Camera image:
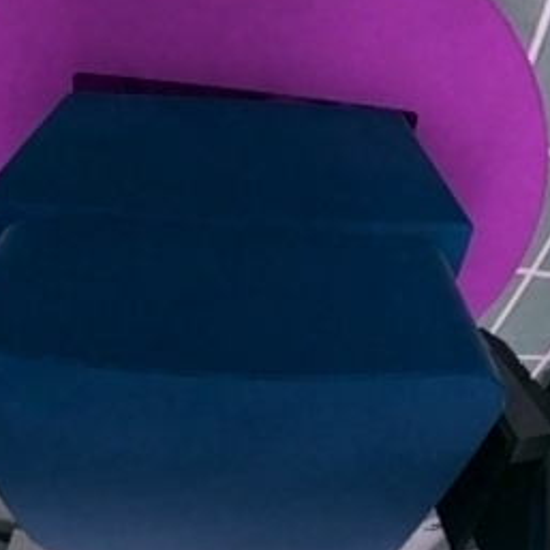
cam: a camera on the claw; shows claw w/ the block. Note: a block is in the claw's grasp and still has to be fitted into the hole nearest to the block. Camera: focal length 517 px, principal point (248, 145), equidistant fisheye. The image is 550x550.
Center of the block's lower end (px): (225, 241)
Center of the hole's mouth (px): (229, 231)
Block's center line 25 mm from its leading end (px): (220, 327)
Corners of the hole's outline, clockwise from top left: (71, 71), (420, 112), (347, 342), (95, 310)
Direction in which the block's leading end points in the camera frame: [0.00, -0.43, 0.90]
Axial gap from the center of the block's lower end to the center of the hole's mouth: 4.6 mm
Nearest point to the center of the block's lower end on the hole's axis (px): (227, 245)
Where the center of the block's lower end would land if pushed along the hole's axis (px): (227, 227)
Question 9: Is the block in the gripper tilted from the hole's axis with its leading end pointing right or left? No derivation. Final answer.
Left
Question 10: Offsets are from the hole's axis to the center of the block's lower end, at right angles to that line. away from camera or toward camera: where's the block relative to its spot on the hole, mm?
toward camera, 1.0 mm
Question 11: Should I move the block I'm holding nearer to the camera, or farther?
I should move it farther.
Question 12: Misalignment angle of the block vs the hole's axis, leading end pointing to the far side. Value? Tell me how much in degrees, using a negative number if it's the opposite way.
+4
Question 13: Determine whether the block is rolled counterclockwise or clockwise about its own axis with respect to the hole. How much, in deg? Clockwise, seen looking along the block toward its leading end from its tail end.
2° counterclockwise
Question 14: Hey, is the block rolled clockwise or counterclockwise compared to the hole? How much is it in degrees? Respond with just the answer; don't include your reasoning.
2° counterclockwise
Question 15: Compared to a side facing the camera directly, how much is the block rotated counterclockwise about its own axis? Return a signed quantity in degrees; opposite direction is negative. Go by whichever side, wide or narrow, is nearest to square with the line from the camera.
+1
